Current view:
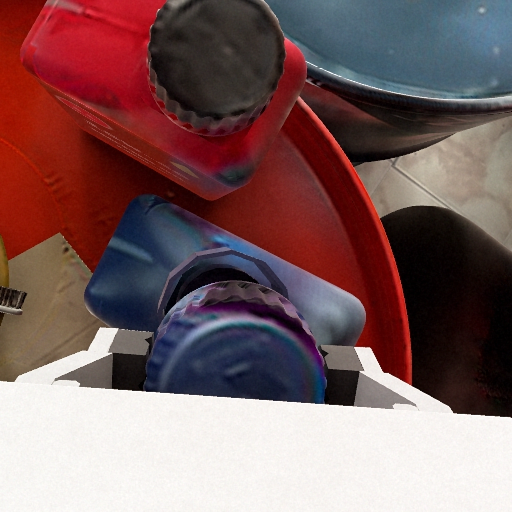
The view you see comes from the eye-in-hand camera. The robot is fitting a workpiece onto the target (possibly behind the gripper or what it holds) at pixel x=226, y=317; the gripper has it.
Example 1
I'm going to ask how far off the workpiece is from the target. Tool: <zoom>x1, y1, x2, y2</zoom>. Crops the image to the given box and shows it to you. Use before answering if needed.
<zoom>90, 202, 400, 512</zoom>
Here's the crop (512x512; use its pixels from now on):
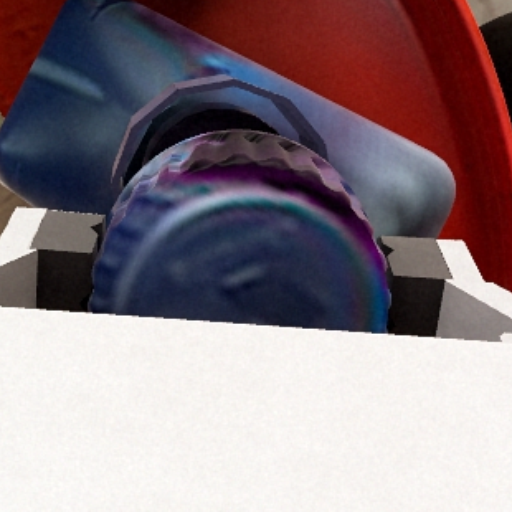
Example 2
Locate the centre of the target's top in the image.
[225, 191]
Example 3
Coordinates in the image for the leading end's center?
[237, 266]
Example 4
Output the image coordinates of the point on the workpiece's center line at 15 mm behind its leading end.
[239, 288]
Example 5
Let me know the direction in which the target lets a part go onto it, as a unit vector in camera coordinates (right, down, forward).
[-0.15, -0.06, 0.99]
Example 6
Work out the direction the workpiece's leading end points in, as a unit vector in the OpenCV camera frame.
[-0.06, -0.06, 1.00]
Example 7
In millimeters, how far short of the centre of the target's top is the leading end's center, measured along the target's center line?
Can't tell exactly when looking along the axis: roughly 1 to 21 mm. A look from the side would help.
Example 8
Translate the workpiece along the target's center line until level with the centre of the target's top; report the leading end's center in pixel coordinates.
[229, 249]
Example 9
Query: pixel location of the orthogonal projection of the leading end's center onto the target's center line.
[232, 203]
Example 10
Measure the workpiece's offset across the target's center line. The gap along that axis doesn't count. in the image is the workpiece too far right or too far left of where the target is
too far right
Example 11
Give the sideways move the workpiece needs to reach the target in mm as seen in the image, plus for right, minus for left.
-0.9 mm
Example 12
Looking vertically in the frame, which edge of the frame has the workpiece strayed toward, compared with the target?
The bottom edge
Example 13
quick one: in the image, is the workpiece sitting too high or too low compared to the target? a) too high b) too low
b
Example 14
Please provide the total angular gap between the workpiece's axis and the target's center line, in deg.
5
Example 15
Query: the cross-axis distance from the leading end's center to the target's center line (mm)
11.3
